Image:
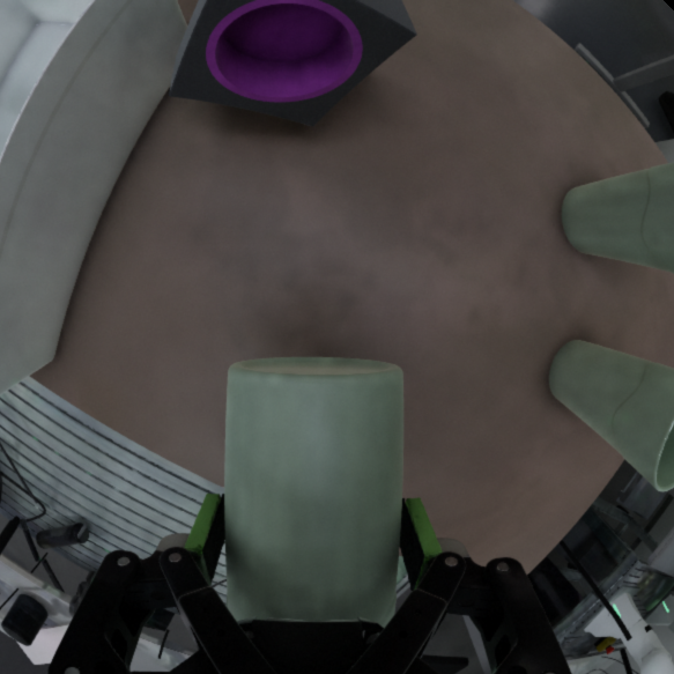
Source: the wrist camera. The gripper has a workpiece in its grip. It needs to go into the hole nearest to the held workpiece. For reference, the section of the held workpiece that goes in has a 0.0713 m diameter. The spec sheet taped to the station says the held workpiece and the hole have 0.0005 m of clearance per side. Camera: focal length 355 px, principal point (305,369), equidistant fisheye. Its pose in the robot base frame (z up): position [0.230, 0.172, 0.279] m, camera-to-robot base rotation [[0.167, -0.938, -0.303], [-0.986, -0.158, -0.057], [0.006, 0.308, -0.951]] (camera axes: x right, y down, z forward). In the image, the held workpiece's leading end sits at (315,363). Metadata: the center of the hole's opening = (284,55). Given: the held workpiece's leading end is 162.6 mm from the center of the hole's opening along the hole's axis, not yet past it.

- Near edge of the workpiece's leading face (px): (317,375)
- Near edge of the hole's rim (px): (279,3)
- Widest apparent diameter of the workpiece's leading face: 173 px
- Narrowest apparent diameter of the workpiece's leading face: 20 px
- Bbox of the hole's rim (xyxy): [215, 3, 352, 97]
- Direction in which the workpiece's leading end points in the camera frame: [0.01, -0.99, -0.13]
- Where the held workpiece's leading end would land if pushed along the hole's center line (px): (293,55)
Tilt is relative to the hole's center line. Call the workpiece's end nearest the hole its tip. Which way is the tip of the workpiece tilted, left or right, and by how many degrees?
Right, 4.4 degrees
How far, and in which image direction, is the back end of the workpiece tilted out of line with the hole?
4.4° to the left
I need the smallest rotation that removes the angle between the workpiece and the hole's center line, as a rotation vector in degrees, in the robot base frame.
[0, 7, 4]
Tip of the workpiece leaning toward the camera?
Yes
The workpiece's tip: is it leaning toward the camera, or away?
toward
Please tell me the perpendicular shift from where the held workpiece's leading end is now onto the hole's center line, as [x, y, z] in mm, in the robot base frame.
[-0.9, 4.6, 0.5]
